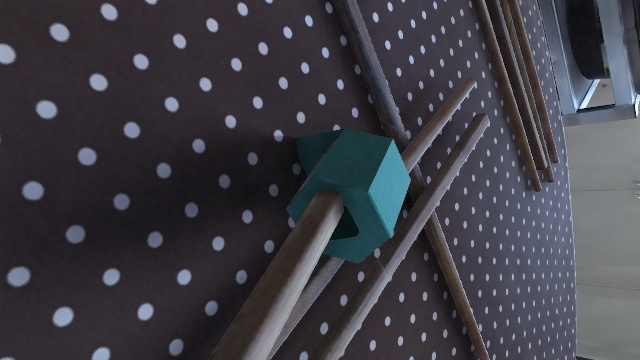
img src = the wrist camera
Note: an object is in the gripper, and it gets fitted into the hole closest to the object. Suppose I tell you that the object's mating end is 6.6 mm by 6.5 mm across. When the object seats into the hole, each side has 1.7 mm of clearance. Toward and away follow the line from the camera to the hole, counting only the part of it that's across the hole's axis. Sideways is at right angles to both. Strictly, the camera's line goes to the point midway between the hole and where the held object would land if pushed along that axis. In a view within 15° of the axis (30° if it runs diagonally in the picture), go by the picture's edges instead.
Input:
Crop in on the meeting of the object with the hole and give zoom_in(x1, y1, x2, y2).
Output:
zoom_in(250, 160, 430, 340)
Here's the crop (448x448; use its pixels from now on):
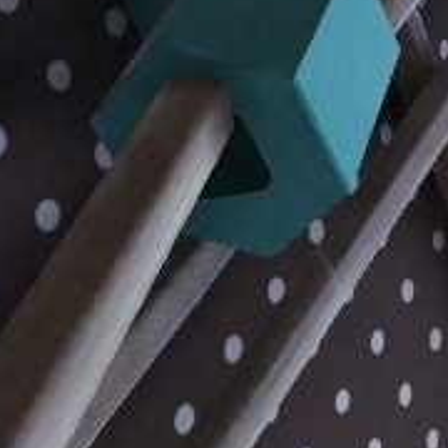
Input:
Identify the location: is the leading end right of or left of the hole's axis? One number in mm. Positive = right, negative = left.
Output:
-3.7
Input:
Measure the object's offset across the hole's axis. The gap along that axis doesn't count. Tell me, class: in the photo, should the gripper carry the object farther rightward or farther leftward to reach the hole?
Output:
It should carry it farther rightward.
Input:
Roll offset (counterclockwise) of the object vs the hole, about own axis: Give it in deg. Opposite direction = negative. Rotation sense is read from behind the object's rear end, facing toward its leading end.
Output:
-16
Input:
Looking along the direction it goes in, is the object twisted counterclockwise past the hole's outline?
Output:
No.
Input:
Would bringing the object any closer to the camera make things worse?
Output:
Yes
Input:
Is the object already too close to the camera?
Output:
Yes
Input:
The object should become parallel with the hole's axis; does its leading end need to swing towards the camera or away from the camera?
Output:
Towards
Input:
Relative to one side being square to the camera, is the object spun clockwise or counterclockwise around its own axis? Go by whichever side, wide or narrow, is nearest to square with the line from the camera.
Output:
Counterclockwise
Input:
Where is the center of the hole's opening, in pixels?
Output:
[214, 157]
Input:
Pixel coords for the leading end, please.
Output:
[200, 103]
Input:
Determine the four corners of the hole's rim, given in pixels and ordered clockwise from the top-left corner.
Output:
[151, 126], [237, 108], [278, 188], [193, 201]
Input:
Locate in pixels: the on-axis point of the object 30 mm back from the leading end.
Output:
[74, 310]
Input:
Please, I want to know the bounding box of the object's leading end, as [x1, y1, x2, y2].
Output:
[164, 74, 236, 133]
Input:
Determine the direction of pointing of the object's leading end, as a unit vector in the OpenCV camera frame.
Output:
[0.33, -0.48, 0.81]
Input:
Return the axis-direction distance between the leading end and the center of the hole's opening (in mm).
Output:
0.3 mm
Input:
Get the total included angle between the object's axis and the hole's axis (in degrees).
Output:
4°
